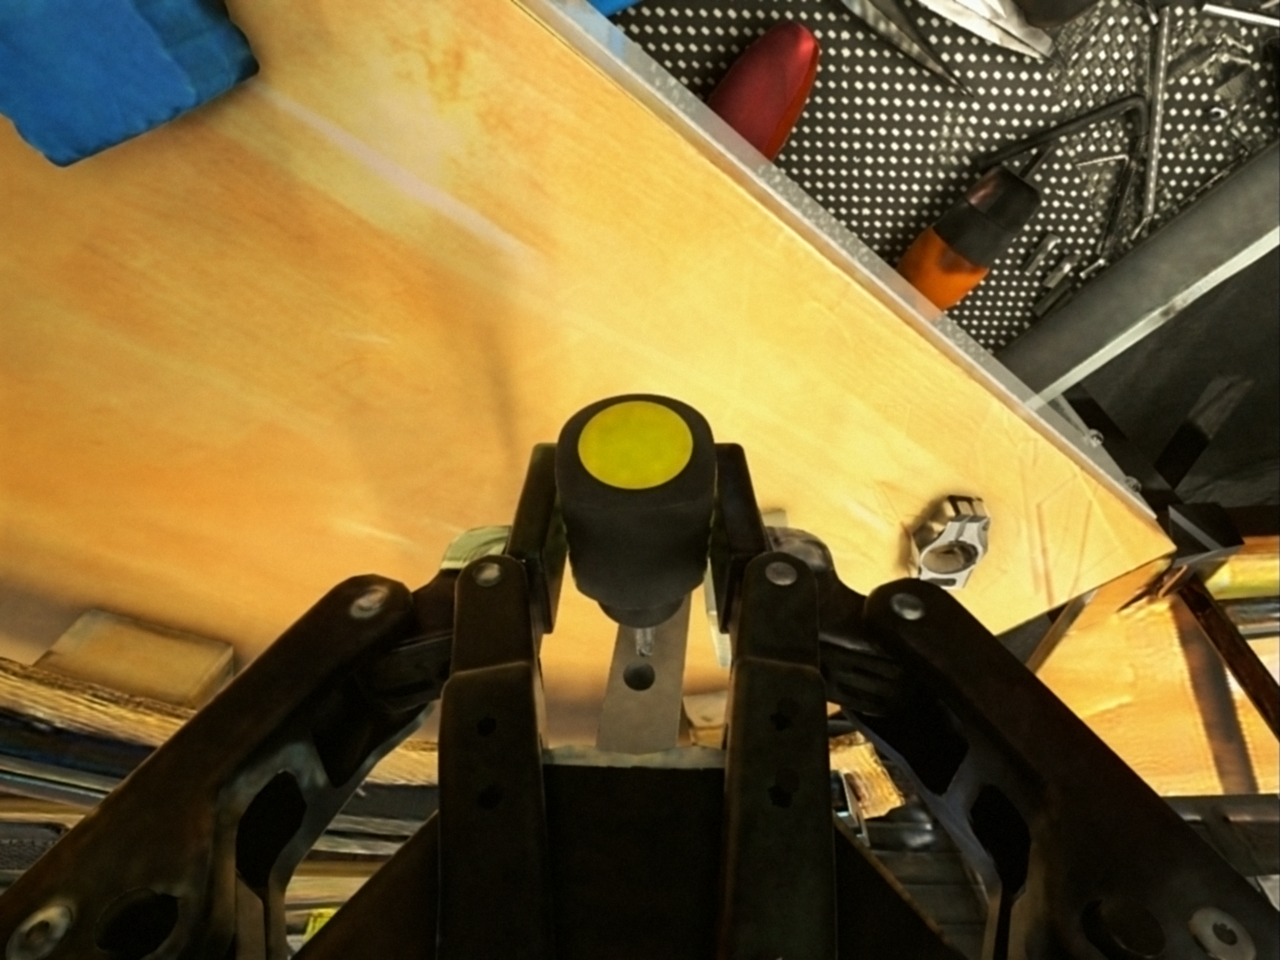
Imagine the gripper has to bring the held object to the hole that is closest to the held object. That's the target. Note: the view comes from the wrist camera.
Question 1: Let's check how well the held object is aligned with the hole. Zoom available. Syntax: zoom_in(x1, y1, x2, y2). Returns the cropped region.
zoom_in(550, 570, 720, 740)
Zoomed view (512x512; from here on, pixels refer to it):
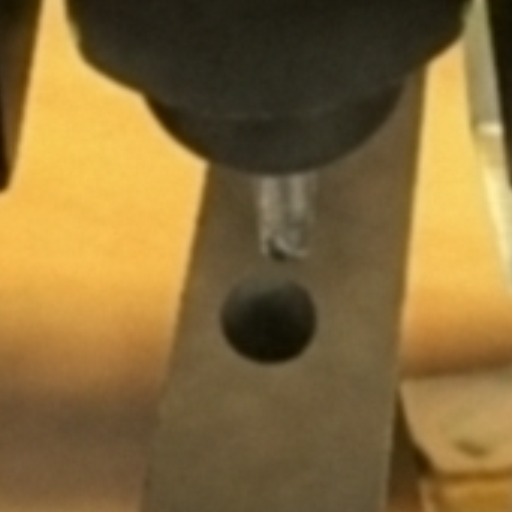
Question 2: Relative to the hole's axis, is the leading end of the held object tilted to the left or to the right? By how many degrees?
4° right
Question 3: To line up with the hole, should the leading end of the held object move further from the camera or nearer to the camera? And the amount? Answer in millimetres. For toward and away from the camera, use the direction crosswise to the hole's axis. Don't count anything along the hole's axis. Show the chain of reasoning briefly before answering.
Leading end at (288,257), hole at (269,318)
Gap along the axis ≈ 4.9 mm
Pushed straight in, it lands at (285,281)
Its miss has a component of 38.5 px further from the camera
Scale that way ≈ 8.84 px/mm
Offset = 38.5 / 8.84 = 4.4 mm
=> 4.4 mm nearer
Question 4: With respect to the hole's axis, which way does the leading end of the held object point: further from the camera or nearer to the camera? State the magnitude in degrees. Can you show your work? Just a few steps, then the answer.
If it were straight, the held object would be seen about 30° from end-on
It's seen about 23° from end-on
Its rear end leans 30 - 23 = 7° nearer to the camera, so its leading end points further from the camera
=> 7° further
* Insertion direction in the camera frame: [-0.06, 0.71, 0.70]
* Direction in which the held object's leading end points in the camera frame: [0.03, 0.62, 0.78]
